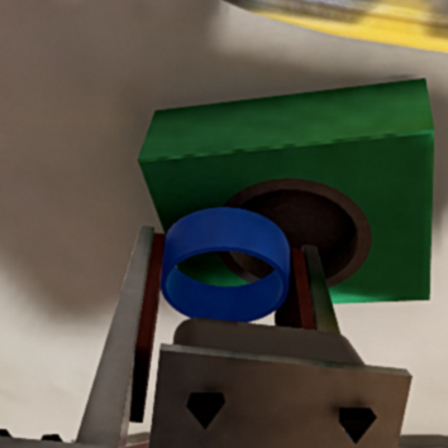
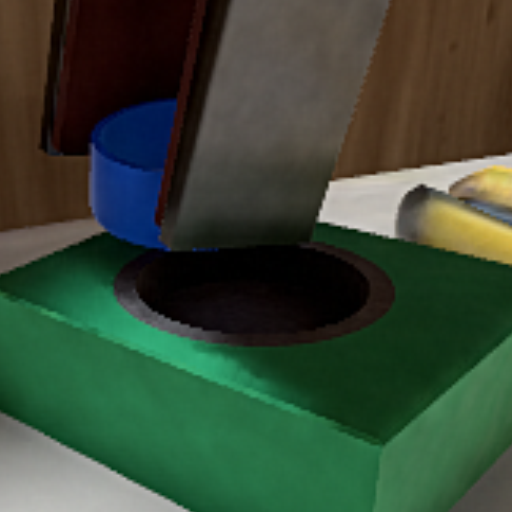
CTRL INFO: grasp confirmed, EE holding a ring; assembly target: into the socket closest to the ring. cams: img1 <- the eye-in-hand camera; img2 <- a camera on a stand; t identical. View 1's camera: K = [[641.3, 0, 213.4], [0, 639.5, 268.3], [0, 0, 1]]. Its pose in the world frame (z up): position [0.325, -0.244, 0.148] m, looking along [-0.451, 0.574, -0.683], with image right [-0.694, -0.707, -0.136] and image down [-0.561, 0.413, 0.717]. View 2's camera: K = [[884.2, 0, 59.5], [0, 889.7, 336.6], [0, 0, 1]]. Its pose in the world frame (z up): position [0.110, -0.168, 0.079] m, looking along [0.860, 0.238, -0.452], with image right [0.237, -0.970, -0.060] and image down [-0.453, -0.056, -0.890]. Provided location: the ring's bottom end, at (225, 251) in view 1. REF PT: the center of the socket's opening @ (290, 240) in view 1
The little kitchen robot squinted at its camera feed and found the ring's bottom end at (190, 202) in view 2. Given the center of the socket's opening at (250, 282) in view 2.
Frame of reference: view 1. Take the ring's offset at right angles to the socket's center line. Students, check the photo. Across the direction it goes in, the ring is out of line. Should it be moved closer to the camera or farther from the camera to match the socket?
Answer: Farther

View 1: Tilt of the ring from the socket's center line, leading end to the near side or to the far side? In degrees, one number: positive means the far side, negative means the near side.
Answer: -4

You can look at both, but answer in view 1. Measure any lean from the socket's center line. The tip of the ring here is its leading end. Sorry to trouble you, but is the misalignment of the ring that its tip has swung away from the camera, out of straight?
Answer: No

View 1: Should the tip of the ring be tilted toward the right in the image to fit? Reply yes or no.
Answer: yes

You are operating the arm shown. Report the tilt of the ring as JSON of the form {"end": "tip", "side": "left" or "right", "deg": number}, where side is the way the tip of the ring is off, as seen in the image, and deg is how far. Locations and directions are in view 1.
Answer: {"end": "tip", "side": "left", "deg": 6}

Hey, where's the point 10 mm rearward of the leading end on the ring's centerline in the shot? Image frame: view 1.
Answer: (224, 281)

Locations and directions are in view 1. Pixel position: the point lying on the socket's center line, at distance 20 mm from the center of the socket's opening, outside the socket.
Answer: (286, 296)

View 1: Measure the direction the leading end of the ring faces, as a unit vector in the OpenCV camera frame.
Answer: [0.04, -0.77, 0.63]

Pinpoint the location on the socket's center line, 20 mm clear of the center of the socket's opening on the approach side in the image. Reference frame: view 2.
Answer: (255, 154)

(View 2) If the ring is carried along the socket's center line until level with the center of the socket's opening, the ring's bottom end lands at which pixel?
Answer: (190, 249)

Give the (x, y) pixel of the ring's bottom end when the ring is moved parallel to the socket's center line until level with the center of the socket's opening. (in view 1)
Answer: (229, 230)
